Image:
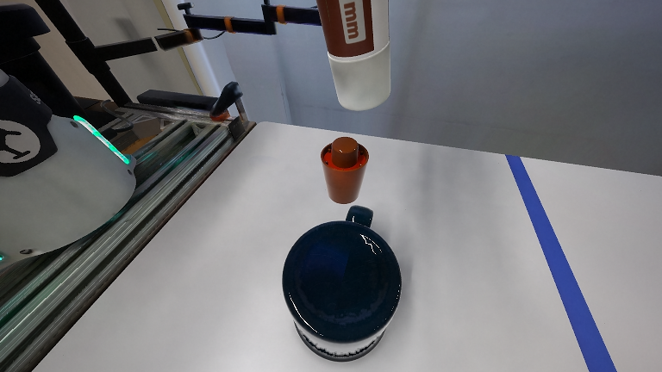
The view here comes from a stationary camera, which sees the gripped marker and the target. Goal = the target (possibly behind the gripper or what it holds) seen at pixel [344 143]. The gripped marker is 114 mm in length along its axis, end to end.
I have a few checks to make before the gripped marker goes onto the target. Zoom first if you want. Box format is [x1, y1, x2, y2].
[250, 0, 480, 230]
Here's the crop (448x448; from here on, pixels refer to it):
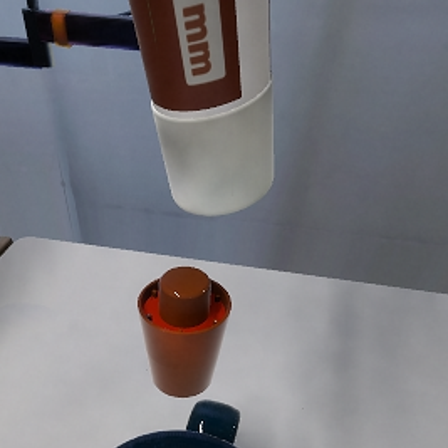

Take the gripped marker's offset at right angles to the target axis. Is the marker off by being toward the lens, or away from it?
Away from the lens, 7.5 mm.

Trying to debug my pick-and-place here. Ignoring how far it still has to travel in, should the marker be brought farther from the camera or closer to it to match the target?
Closer

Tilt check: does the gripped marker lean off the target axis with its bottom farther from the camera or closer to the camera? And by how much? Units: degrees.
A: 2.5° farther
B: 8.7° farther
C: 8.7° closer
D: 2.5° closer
B

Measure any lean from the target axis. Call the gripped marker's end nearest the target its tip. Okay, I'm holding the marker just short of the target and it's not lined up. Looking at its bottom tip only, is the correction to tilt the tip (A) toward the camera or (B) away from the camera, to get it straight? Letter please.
A

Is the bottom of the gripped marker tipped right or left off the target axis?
Right

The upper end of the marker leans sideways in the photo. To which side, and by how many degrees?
Left, 11.3°

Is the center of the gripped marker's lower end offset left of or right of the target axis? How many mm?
5.6 mm right

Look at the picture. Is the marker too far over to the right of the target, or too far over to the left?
right
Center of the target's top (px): [184, 279]
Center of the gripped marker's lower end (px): [221, 183]
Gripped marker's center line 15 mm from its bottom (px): [210, 93]
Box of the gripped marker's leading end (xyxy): [172, 154, 273, 216]
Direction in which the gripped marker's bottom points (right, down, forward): [0.23, 0.55, 0.80]
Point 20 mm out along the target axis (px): [188, 175]
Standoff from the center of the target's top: 15.4 mm
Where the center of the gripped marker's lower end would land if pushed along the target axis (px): [214, 258]
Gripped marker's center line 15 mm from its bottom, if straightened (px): [230, 85]
